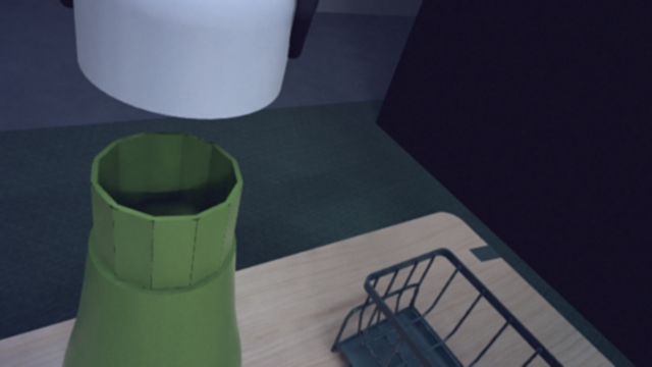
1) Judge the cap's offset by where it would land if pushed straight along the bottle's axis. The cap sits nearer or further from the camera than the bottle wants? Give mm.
Further, 1.3 mm.

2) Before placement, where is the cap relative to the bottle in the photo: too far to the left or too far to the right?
It's too far to the right.

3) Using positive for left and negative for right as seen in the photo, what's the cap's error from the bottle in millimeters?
-2.2 mm
